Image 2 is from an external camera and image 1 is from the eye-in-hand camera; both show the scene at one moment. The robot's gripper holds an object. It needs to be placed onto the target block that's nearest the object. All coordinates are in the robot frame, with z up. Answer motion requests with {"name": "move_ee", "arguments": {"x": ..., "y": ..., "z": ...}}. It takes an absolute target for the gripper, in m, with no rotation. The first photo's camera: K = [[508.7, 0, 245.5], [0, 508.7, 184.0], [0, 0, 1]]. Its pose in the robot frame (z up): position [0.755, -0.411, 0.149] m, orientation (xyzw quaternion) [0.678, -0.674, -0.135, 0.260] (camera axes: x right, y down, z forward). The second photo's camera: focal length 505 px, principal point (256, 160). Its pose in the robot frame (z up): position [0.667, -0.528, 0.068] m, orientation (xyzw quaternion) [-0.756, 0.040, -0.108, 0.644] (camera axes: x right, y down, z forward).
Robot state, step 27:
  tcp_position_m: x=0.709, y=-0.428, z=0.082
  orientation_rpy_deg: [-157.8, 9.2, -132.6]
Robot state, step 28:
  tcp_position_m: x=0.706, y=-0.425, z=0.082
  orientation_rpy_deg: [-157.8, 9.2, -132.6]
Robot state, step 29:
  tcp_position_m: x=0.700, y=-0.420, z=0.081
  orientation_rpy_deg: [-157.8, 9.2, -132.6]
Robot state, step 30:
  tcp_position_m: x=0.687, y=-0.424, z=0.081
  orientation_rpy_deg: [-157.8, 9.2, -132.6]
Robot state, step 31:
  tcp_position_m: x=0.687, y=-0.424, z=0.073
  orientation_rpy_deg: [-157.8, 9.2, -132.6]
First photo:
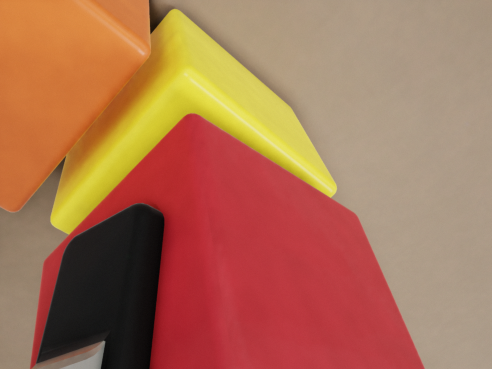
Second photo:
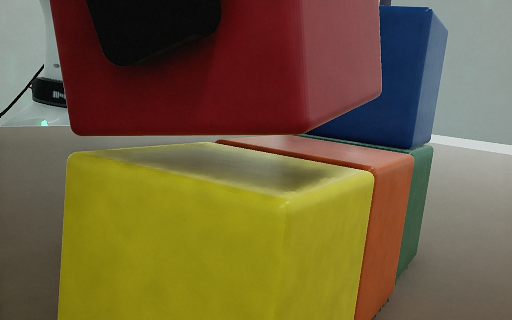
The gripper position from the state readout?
x=0.687, y=-0.424, z=0.073
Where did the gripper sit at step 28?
x=0.706, y=-0.425, z=0.082
